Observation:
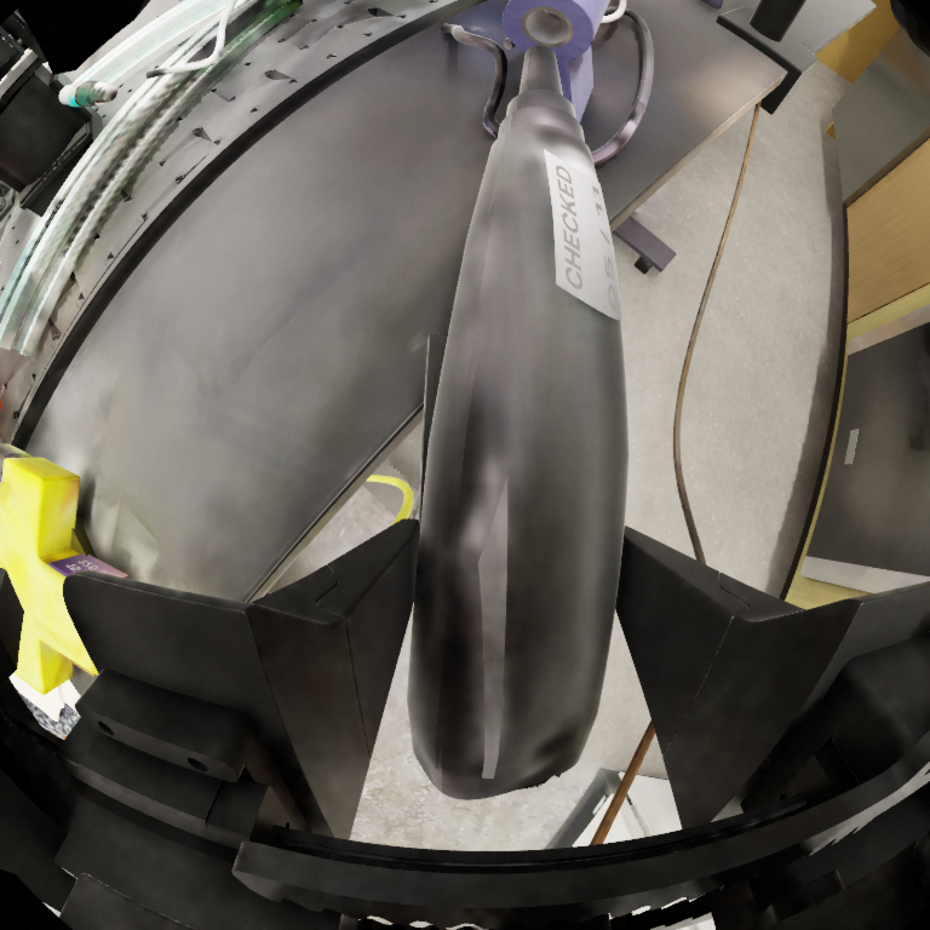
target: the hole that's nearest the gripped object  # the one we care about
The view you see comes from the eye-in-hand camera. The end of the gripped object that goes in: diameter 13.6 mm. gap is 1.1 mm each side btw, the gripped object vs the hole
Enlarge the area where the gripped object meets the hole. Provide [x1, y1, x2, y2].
[430, 0, 620, 190]
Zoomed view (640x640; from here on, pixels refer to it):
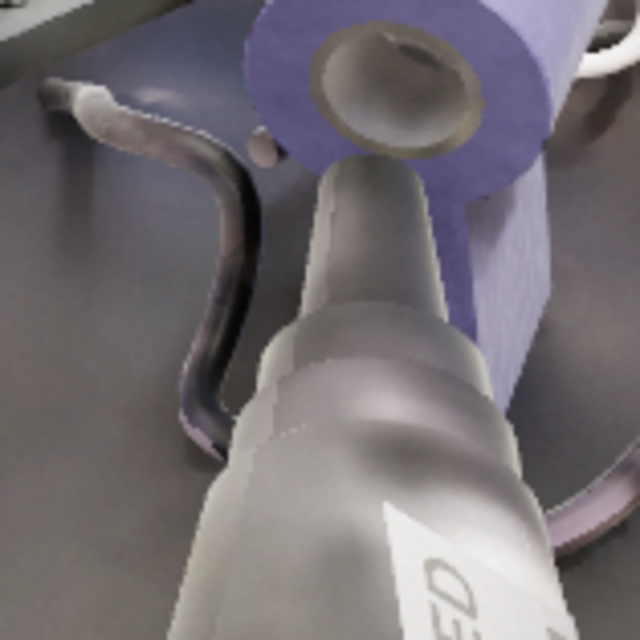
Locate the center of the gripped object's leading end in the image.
(371, 189)
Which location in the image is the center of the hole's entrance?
(395, 91)
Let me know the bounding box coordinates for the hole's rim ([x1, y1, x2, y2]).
[323, 34, 467, 147]
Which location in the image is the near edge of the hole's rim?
(423, 43)
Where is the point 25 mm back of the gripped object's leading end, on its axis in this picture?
(373, 347)
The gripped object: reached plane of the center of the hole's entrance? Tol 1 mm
no
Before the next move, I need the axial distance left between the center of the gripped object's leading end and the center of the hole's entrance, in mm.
23.2
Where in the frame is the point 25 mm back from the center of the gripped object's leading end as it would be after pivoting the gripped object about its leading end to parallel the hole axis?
(301, 316)
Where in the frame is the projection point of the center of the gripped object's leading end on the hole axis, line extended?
(339, 183)
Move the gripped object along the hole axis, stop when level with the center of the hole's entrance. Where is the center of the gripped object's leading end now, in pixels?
(424, 96)
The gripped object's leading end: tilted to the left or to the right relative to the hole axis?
left
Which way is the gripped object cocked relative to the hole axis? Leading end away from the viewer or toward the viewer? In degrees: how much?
1° toward
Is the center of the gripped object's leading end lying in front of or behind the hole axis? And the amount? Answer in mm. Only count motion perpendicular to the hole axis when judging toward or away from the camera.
1.2 mm in front
